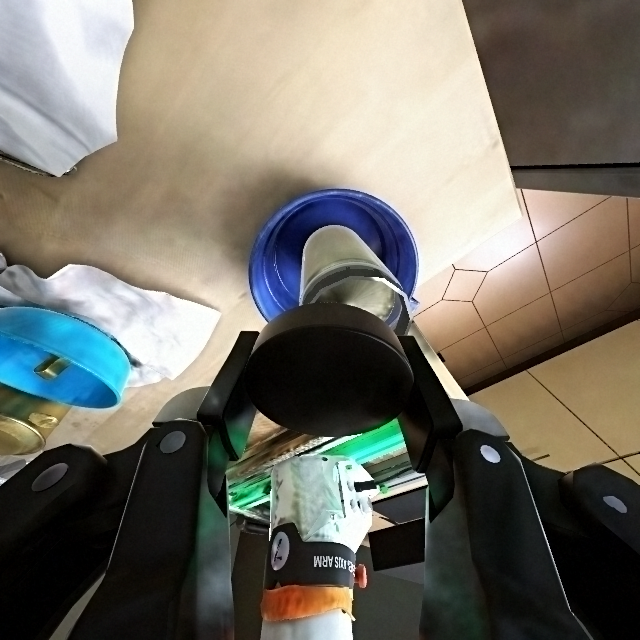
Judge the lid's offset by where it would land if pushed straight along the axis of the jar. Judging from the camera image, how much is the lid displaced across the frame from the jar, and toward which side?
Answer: 13 mm toward the left

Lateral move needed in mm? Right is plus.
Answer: 13 mm

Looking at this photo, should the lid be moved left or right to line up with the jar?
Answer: It should be moved right.

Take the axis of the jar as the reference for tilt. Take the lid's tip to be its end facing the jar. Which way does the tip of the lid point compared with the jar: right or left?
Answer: Right

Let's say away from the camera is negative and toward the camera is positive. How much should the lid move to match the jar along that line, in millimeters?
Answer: +1 mm

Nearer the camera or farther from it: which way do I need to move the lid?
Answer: Nearer the camera.

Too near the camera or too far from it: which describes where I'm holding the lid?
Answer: Too far from it.
